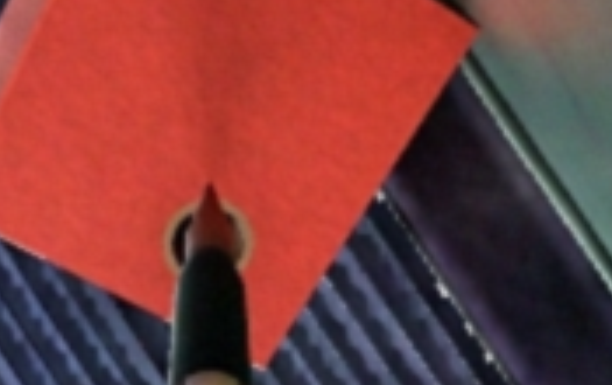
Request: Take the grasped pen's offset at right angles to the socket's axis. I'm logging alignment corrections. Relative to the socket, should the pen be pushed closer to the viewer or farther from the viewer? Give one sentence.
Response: It should be pushed farther from the viewer.
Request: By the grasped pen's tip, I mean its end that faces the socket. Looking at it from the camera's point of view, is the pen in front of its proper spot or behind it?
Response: front
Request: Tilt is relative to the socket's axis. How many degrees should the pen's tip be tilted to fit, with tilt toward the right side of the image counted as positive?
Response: -9°
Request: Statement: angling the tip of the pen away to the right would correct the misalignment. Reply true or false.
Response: false
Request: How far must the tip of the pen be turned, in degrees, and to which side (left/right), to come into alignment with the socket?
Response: 9 degrees, left
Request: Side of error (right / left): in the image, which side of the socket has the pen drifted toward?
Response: Right
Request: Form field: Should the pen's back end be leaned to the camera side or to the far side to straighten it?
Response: The back end should be leaned 7° to the camera side.
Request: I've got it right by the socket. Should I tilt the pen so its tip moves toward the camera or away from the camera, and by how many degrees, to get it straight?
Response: Tip away from the camera, 7°
